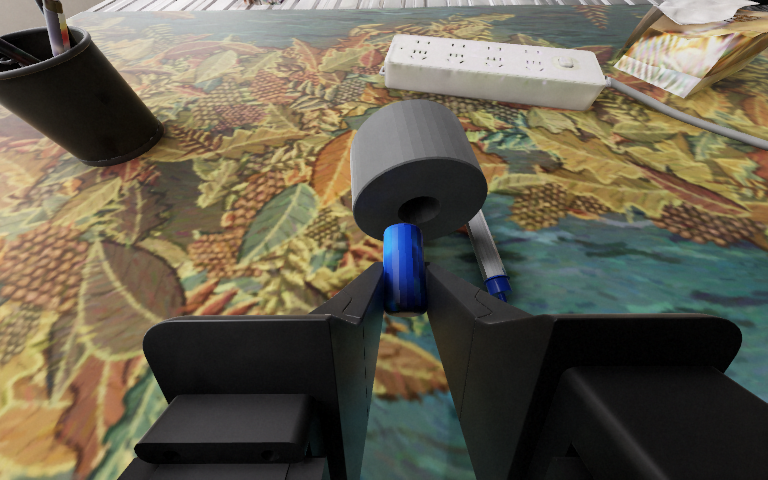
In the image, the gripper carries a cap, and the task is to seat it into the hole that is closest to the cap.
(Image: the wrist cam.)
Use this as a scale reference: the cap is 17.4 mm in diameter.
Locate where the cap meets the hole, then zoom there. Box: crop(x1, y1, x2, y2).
crop(280, 130, 490, 340)
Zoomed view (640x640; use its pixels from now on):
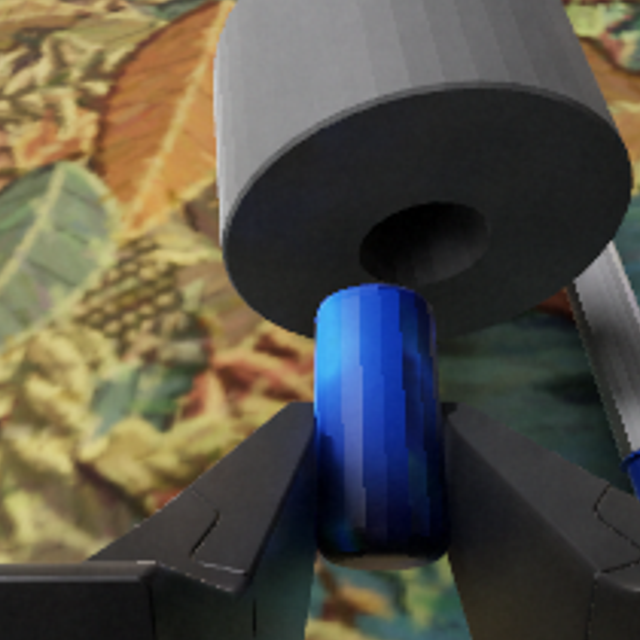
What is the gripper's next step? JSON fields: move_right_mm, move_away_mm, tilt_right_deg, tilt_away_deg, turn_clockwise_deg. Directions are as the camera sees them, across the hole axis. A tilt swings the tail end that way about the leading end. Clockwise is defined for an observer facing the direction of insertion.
{"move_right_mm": 9.7, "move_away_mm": 6.1, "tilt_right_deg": 7, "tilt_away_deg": -3, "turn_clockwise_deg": 0}
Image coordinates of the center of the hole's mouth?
(424, 246)
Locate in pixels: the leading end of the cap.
(374, 312)
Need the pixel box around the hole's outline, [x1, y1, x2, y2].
[359, 202, 491, 285]
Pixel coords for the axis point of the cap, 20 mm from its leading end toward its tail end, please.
(379, 441)
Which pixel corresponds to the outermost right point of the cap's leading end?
(433, 306)
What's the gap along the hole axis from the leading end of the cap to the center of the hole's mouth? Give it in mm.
14.2 mm
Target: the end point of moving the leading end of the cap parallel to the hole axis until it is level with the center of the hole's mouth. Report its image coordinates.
(361, 237)
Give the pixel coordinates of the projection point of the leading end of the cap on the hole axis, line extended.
(441, 319)
